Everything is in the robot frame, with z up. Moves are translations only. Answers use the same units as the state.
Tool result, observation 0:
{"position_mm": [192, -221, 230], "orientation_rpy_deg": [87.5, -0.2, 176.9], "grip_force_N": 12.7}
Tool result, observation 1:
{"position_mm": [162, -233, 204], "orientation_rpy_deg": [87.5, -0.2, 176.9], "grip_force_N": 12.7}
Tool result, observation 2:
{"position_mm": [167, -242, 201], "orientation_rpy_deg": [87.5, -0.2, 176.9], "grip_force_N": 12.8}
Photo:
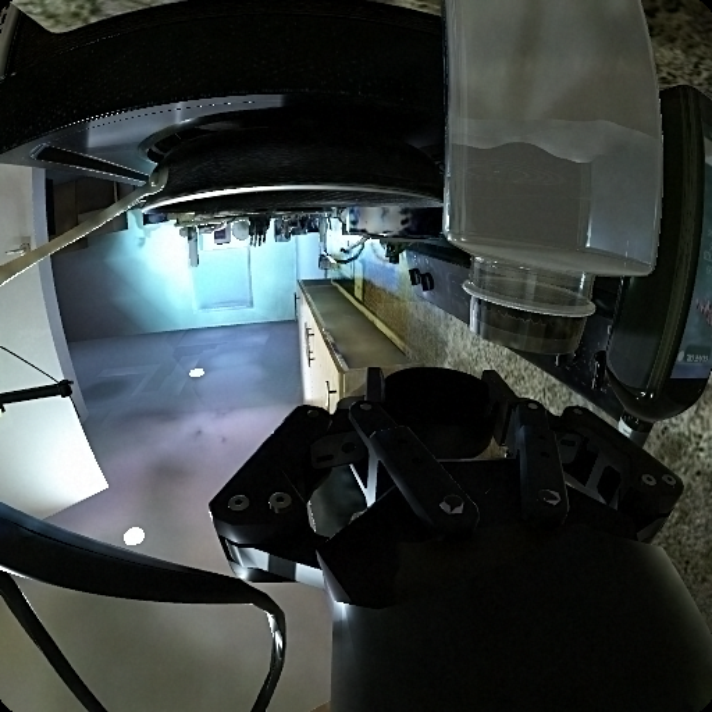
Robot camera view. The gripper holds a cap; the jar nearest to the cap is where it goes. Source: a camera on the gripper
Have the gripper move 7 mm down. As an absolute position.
[167, -242, 194]
